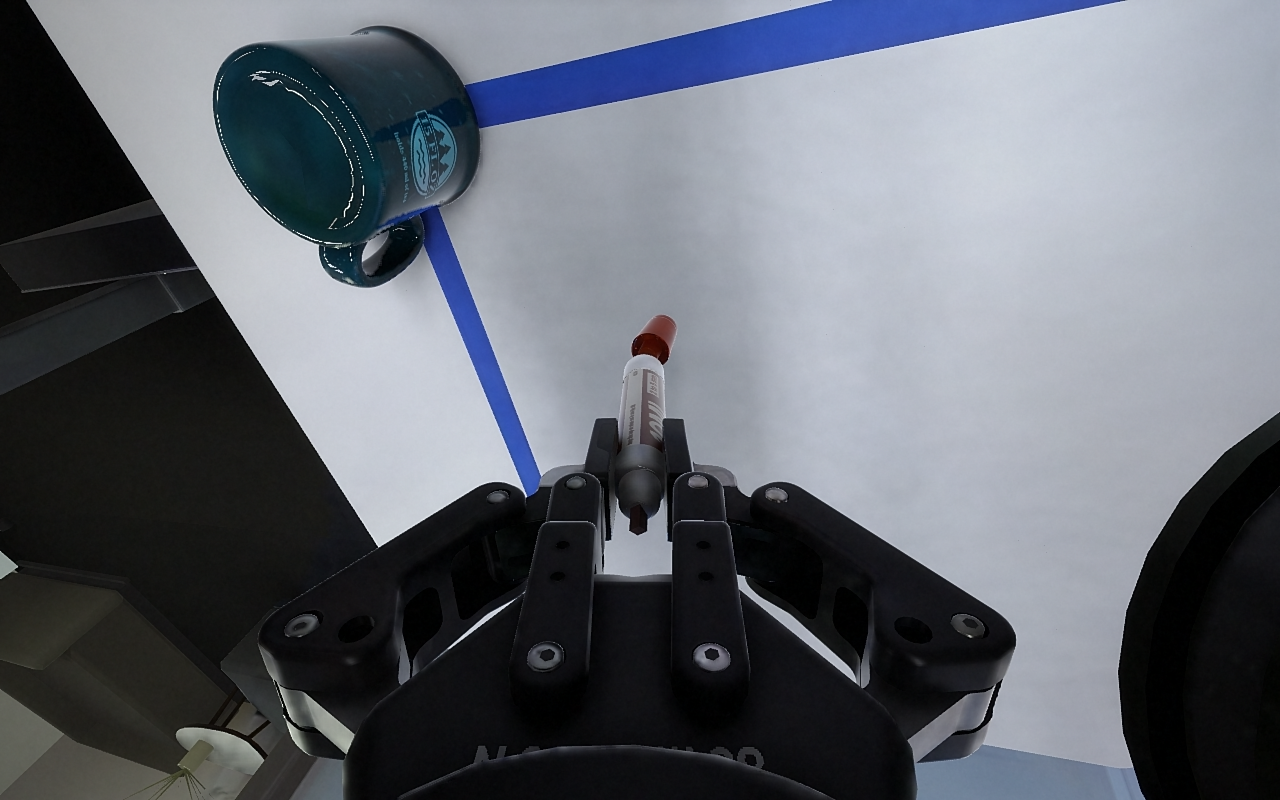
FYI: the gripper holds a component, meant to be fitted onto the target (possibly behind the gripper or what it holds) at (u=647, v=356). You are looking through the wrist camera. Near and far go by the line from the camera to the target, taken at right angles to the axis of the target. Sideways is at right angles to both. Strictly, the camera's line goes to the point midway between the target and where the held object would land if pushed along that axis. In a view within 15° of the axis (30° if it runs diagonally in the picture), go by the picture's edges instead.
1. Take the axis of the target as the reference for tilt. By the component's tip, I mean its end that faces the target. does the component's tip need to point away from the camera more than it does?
no
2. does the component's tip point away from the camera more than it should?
yes
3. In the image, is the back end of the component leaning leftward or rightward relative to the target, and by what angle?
Rightward, 9.2°
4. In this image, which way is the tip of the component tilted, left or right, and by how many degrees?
Left, 9.2 degrees
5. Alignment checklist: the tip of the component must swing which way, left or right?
right
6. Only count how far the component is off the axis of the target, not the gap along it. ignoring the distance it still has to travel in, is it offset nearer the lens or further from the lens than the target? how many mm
further from the lens, 2.1 mm
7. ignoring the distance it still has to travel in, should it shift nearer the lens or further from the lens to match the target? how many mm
nearer the lens, 2.1 mm
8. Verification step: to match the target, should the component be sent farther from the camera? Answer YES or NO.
NO
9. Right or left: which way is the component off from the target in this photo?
It's off to the right.
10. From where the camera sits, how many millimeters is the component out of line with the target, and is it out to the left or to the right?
2.2 mm, to the right
